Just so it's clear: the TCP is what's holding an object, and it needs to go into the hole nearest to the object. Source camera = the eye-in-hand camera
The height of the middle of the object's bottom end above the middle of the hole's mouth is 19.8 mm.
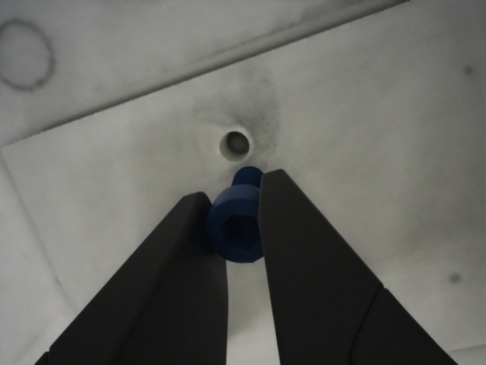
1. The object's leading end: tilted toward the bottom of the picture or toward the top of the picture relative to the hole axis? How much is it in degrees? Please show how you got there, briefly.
Leading end at (249, 181)
20 mm back along its center line: (243, 214)
If it were straight, that would be at (239, 204)
The difference has a component of 9.2 px toward the bottom of the picture
At about 4.93 px/mm, that's 9.2 / 4.93 = 1.9 mm
Its rear end leans asin(1.9 / 20) = 5° that way, so its leading end points toward the top of the picture
Final answer: 5° up
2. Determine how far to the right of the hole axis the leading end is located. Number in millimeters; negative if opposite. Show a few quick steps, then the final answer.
Leading end at (249, 181), hole at (234, 146)
Gap along the axis ≈ 19.8 mm
Pushed straight in, it lands at (256, 166)
Its miss has a component of 21.7 px right
Scale that way ≈ 3.3 px/mm
Offset = 21.7 / 3.3 = 6.6 mm
Final answer: 6.6
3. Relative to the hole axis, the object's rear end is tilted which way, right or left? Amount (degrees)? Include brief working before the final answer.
Leading end at (249, 181)
20 mm back along its center line: (243, 214)
If it were straight, that would be at (239, 204)
The difference has a component of 3.9 px right
At about 5.13 px/mm, that's 3.9 / 5.13 = 0.8 mm
Its rear end leans asin(0.8 / 20) = 2° that way, so its leading end points left
Final answer: 2° right
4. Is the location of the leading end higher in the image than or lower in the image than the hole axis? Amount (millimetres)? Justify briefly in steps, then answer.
Leading end at (249, 181), hole at (234, 146)
Gap along the axis ≈ 19.8 mm
Pushed straight in, it lands at (256, 166)
Its miss has a component of 19.4 px toward the bottom of the picture
Scale that way ≈ 3.29 px/mm
Offset = 19.4 / 3.29 = 5.9 mm
Final answer: 5.9 mm lower
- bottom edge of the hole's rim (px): (234, 161)
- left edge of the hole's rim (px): (219, 146)
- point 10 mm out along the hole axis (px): (229, 151)
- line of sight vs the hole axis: 11°
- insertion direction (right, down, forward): [0.11, -0.23, 0.97]
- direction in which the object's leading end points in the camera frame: [0.08, -0.32, 0.94]
